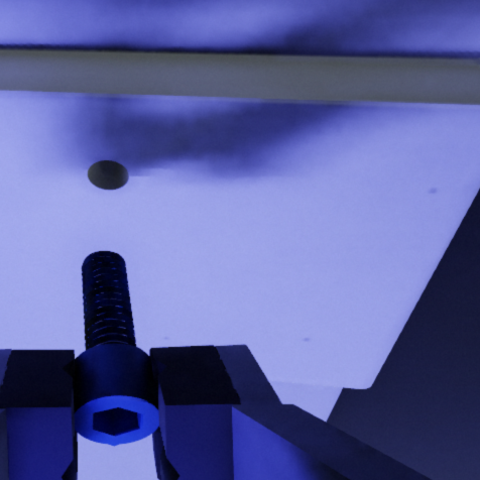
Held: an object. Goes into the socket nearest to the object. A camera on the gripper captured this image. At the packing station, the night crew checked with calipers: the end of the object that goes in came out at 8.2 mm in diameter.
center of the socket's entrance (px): (107, 175)
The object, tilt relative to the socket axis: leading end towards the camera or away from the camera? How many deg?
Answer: 6.0° away
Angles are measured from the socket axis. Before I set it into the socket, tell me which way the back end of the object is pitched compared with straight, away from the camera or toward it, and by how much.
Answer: Toward the camera by 6.0°
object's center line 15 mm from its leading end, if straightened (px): (96, 342)
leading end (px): (103, 264)
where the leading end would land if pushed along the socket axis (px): (110, 176)
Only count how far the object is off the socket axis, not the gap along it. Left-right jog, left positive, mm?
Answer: 0.6 mm
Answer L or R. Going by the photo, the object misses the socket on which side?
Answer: R
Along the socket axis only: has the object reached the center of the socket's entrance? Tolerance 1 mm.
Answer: no
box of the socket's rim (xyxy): [87, 161, 128, 190]
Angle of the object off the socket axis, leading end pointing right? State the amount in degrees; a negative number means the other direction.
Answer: -7.2
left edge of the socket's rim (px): (87, 173)
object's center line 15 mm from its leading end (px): (109, 337)
